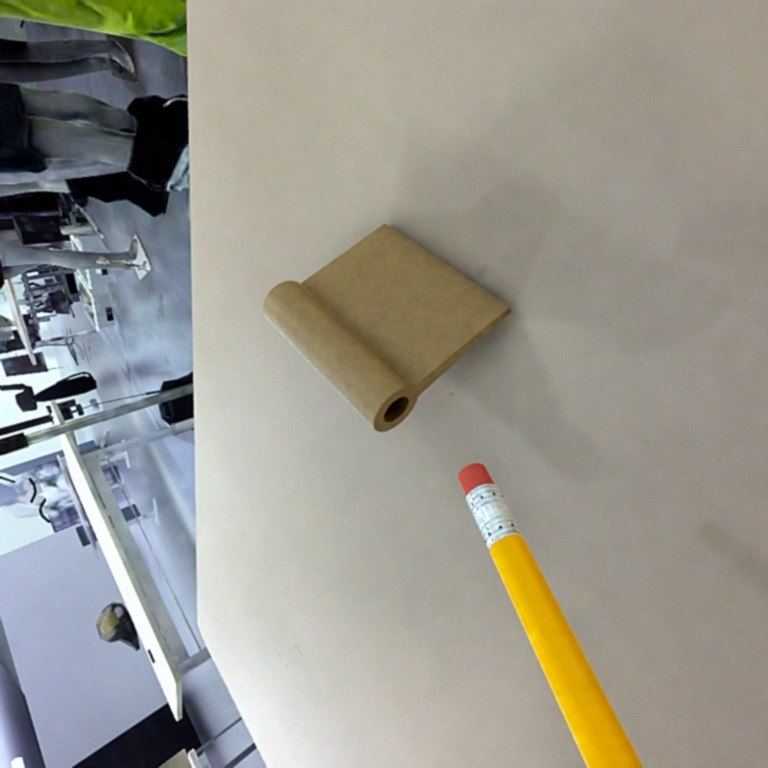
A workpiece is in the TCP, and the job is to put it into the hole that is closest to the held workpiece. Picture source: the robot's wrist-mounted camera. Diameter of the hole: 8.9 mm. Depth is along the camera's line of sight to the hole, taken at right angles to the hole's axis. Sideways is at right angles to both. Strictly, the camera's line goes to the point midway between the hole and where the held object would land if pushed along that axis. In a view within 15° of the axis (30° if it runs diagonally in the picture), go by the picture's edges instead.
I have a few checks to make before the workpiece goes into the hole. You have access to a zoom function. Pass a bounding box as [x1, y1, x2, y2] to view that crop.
[340, 350, 660, 670]
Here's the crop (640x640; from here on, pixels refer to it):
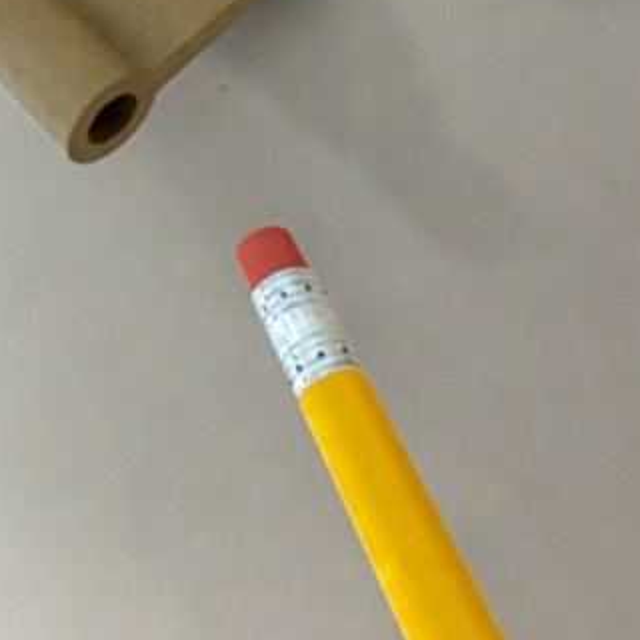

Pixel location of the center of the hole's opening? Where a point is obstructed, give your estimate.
(112, 119)

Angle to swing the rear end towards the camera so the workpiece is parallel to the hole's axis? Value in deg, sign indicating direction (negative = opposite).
-18

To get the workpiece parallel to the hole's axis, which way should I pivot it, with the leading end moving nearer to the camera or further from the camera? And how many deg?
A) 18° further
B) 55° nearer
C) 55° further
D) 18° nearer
D

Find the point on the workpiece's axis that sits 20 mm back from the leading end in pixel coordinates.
(340, 404)

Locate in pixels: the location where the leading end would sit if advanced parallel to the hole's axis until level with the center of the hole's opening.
(98, 88)

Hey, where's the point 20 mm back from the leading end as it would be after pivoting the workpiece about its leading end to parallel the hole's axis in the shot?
(404, 377)

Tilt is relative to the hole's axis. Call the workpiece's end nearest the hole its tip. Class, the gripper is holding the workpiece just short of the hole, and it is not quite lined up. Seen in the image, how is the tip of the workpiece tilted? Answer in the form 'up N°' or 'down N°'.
up 18°

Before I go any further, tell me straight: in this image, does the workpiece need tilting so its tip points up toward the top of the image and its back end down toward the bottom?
No

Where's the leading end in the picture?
(262, 243)

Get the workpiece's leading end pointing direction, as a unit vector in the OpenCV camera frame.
[-0.25, -0.65, 0.72]

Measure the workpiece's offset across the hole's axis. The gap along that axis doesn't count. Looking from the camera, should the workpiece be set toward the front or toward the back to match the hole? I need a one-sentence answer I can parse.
It should be set toward the back.

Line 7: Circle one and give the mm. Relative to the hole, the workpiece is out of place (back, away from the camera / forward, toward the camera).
Forward, toward the camera, 8.8 mm

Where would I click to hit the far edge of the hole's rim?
(123, 129)

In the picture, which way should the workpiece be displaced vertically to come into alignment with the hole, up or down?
Down

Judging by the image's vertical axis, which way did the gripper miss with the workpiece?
Up
